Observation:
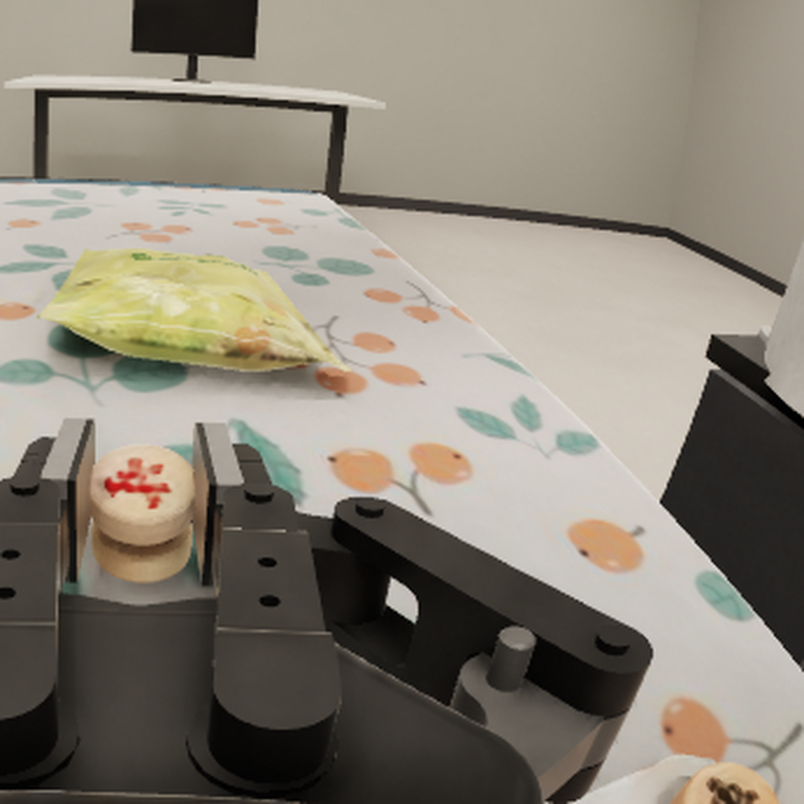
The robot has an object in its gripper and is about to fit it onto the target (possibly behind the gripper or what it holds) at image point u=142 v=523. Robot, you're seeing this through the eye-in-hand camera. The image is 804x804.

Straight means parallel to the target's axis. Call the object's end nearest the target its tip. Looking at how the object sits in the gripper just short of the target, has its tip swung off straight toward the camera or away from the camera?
Its tip has swung 10° away from the camera.
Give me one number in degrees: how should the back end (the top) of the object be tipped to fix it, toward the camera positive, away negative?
-10°
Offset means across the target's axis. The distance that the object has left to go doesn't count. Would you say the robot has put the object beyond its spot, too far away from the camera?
No
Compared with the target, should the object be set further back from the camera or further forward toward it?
Further back
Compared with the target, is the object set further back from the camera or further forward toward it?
Further forward
